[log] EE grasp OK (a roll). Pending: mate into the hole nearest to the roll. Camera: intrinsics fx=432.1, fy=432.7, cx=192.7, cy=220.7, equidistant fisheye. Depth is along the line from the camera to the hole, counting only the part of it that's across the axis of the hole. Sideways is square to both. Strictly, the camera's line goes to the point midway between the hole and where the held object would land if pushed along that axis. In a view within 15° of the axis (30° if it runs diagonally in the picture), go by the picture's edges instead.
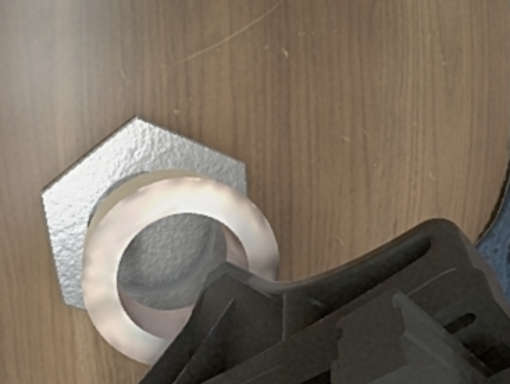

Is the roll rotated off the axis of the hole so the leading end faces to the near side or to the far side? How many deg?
3 deg to the far side

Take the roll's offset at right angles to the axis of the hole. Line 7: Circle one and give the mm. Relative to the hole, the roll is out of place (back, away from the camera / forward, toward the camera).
Forward, toward the camera, 10 mm

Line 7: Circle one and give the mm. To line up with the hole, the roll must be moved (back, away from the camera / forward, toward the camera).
Back, away from the camera, 10 mm
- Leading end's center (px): (171, 256)
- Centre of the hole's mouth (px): (152, 235)
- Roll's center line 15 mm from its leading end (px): (178, 269)
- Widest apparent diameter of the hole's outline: 130 px
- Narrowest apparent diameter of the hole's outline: 122 px
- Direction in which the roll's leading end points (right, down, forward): [-0.22, -0.22, 0.95]
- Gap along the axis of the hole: 62 mm
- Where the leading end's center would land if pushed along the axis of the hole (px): (152, 216)
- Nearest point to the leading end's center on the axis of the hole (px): (170, 281)
